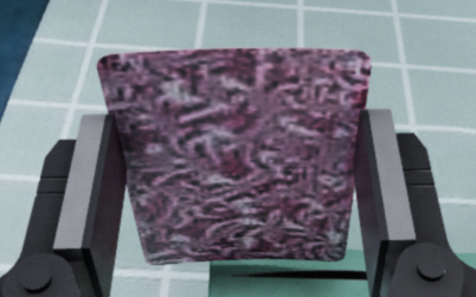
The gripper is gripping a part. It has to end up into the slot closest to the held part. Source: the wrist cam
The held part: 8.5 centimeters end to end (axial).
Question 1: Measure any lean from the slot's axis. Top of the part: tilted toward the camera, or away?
Toward
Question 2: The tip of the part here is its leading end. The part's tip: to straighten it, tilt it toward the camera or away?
Toward, by 5.2°.
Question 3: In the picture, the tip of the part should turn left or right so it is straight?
left
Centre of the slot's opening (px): (346, 274)
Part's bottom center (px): (246, 261)
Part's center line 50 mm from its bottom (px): (240, 155)
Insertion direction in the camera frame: [-0.11, 0.70, 0.70]
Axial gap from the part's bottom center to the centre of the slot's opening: 2.4 mm
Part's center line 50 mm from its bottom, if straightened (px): (259, 143)
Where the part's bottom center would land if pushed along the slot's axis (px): (245, 266)
